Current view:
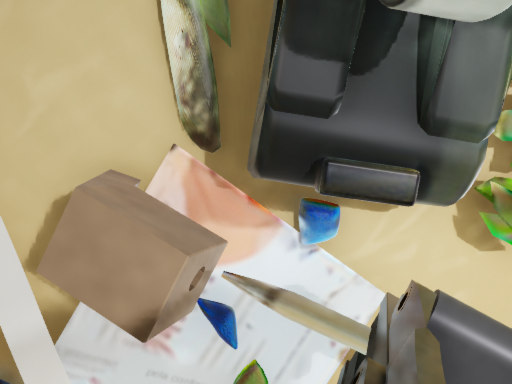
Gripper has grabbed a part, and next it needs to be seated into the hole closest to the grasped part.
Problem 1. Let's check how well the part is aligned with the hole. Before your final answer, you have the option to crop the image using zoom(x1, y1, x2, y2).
zoom(150, 200, 310, 360)
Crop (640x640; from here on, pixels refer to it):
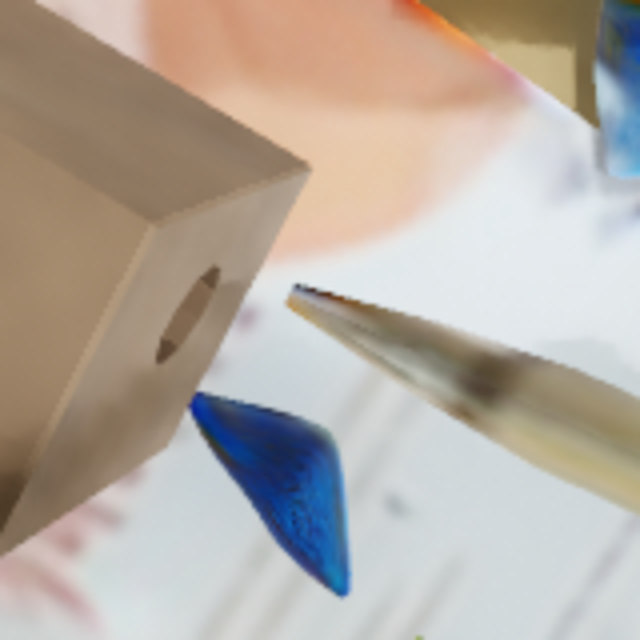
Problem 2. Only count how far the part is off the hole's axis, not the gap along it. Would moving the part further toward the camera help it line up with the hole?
No
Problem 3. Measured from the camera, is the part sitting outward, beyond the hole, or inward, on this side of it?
Inward
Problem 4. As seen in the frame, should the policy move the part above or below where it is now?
Below
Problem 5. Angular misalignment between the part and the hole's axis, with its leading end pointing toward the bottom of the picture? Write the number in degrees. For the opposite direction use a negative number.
6.5
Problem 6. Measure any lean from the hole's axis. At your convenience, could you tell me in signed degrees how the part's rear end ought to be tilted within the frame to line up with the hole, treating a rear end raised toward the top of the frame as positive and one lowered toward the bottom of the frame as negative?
-6.5°
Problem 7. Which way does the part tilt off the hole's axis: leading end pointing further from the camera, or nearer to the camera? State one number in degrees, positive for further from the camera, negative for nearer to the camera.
-12.2
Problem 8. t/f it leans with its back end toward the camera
false
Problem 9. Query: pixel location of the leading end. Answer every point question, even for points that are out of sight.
(289, 293)
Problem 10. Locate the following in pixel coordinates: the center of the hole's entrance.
(188, 314)
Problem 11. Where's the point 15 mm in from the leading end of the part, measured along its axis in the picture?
(465, 375)
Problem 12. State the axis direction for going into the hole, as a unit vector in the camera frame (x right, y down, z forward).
[-0.85, -0.48, 0.21]
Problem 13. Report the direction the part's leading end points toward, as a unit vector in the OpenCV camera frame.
[-0.90, -0.43, -0.02]
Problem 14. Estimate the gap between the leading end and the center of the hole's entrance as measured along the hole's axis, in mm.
8
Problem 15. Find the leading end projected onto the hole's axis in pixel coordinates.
(267, 363)
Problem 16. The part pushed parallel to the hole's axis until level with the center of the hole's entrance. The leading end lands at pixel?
(207, 243)
